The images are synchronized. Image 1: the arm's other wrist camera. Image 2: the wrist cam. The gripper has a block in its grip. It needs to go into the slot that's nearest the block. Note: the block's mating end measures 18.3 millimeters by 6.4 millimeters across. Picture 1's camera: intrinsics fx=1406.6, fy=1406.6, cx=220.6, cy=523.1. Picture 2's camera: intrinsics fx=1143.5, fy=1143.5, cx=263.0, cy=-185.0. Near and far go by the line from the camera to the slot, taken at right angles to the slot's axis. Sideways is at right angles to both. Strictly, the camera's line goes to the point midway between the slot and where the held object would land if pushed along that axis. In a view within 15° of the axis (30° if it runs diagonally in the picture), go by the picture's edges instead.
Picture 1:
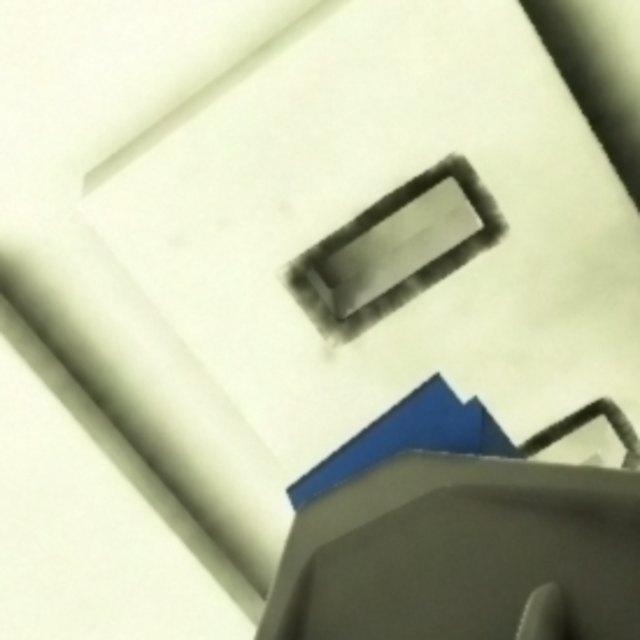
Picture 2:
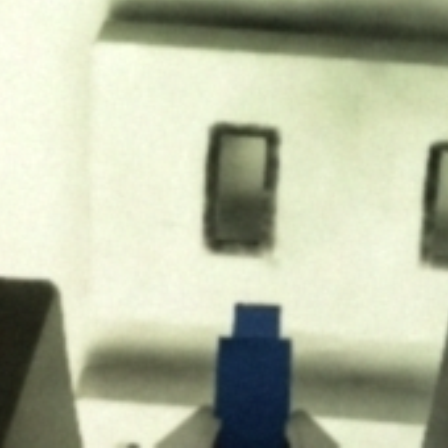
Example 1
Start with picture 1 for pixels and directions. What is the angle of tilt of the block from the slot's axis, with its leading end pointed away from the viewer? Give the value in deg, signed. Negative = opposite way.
2
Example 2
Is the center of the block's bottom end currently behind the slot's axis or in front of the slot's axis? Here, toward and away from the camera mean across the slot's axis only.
Behind
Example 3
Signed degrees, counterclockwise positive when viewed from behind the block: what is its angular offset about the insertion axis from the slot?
+3
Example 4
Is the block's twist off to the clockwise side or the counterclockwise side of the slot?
counterclockwise
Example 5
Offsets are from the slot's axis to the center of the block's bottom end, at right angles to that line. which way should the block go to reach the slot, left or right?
right
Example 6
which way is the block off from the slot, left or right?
left
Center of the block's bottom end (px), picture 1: (379, 454)
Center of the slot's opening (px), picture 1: (394, 251)
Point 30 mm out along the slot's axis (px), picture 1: (440, 367)
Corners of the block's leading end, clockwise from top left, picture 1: (284, 489), (438, 371), (474, 418), (323, 533)
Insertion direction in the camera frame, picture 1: [-0.04, -0.52, 0.85]
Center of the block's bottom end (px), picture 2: (256, 366)
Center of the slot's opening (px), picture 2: (240, 190)
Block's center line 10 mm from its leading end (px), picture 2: (254, 410)
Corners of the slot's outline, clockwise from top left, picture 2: (220, 134), (267, 138), (260, 245), (214, 242)
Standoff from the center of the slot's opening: 29.7 mm
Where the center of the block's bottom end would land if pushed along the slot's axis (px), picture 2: (264, 244)
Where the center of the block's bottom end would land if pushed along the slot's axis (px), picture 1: (344, 329)
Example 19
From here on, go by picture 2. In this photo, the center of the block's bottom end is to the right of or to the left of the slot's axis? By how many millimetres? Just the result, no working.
4.7 mm right
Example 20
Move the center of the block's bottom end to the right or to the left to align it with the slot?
Left
